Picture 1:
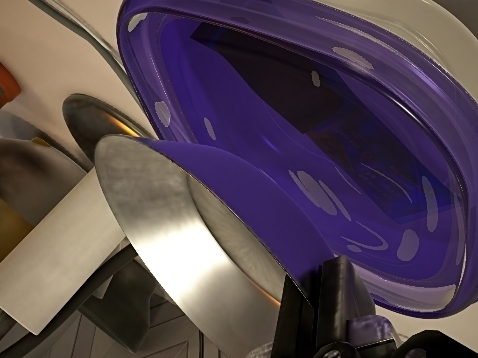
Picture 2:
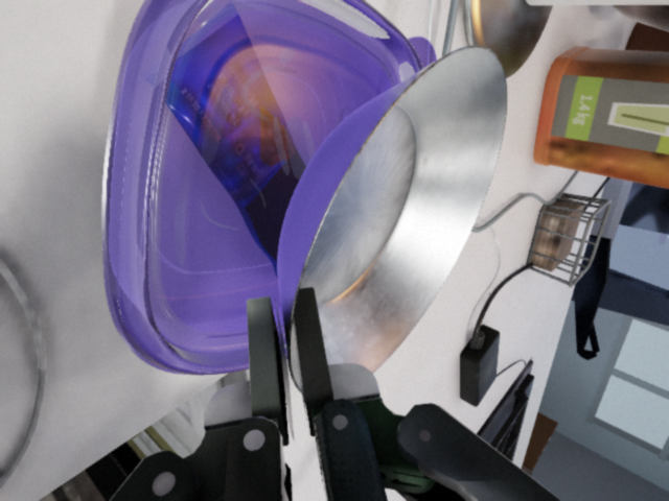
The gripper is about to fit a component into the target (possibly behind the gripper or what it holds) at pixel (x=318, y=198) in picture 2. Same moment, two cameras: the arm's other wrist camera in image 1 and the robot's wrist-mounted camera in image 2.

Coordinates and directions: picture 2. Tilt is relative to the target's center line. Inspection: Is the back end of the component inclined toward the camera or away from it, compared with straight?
The back end is inclined 7° away from the camera.

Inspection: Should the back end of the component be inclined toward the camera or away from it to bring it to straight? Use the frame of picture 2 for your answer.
The back end should be inclined 7° toward the camera.

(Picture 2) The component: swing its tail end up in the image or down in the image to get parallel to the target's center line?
up

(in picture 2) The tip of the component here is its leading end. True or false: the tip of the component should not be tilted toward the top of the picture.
True

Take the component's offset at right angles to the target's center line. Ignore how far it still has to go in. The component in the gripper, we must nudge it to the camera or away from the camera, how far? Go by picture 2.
Away from the camera, 7.4 mm.

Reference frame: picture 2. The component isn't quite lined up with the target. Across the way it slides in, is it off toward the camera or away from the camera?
toward
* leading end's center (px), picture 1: [260, 236]
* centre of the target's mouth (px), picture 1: [282, 180]
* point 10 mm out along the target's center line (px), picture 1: [268, 198]
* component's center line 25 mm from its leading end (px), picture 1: [215, 277]
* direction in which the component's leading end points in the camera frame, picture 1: [0.70, -0.58, 0.42]
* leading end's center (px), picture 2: [354, 210]
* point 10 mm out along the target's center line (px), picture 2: [335, 204]
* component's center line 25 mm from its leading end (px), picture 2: [408, 237]
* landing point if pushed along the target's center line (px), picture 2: [308, 194]
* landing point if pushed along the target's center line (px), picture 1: [297, 189]
